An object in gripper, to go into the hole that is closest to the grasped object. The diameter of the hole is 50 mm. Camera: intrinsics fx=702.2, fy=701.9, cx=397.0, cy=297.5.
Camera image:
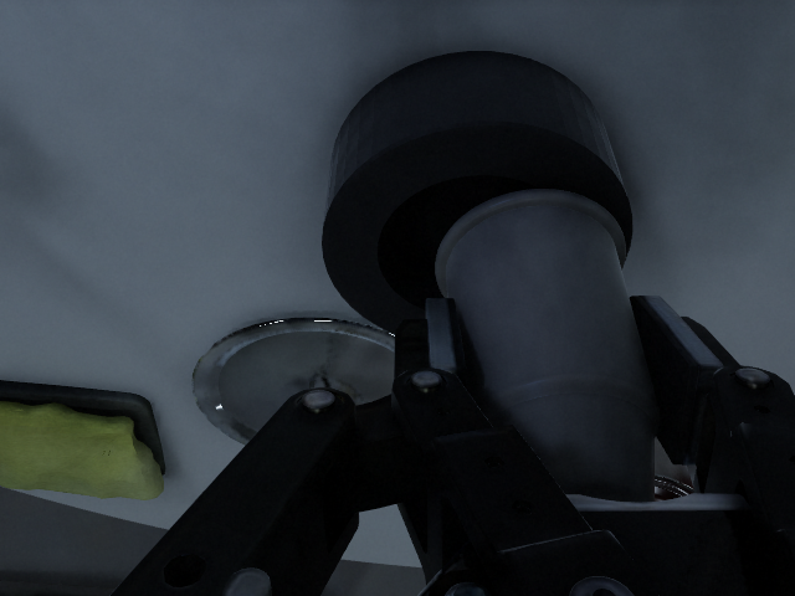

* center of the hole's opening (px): (475, 253)
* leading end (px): (527, 258)
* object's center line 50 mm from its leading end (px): (559, 430)
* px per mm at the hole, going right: 3.9
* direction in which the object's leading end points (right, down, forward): [0.00, -0.73, 0.68]
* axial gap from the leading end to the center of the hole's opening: 2.9 mm
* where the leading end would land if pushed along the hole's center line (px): (526, 250)
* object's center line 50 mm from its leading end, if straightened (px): (556, 431)
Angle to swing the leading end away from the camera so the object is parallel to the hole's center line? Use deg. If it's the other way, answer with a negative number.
0
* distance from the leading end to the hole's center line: 13.0 mm
